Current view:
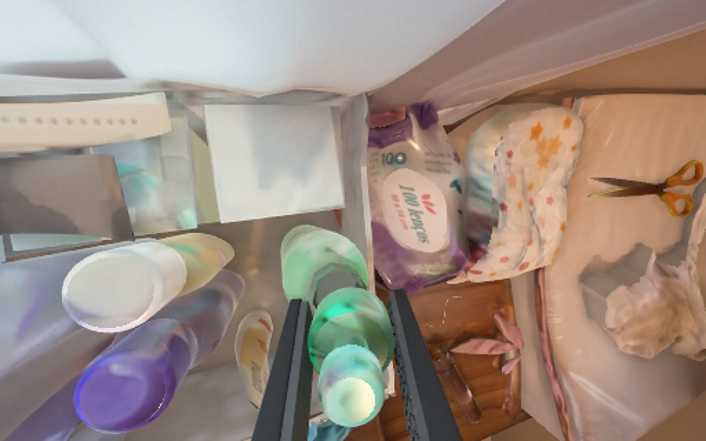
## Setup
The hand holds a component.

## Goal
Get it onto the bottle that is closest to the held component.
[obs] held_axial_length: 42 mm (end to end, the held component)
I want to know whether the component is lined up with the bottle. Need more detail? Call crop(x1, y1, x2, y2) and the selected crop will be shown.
crop(230, 201, 470, 441)
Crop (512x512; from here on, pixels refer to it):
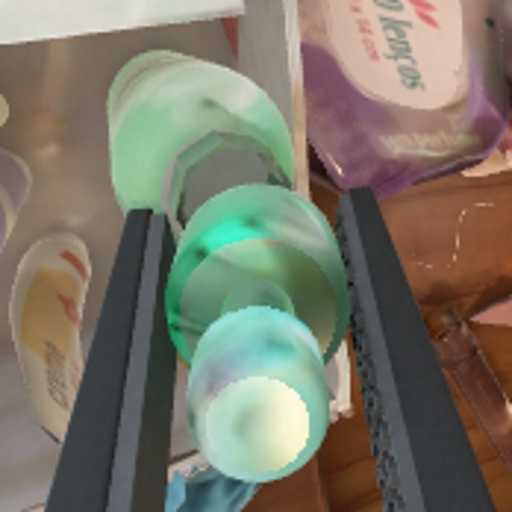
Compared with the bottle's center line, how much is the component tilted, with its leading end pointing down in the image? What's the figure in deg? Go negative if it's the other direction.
-5
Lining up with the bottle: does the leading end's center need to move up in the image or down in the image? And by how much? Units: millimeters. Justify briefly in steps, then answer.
Leading end at (258, 261), bottle at (236, 200)
Gap along the axis ≈ 13.7 mm
Pushed straight on, it lands at (241, 236)
Its miss has a component of 36.5 px down in the image
Scale that way ≈ 4.29 px/mm
Offset = 36.5 / 4.29 = 8.5 mm
So: up, 8.5 mm
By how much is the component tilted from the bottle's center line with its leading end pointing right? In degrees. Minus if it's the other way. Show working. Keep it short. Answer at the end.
Leading end at (258, 261)
30 mm back along its center line: (257, 361)
If it were straight, that would be at (312, 341)
The difference has a component of 52.6 px left
At about 6.27 px/mm, that's 52.6 / 6.27 = 8.4 mm
Its rear end leans asin(8.4 / 30) = 16° that way, so its leading end points right
So: 16
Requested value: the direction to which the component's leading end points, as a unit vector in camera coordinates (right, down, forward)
[0.00, -0.11, 0.99]
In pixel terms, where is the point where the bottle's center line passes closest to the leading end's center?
(252, 220)
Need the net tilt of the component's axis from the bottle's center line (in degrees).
17 degrees
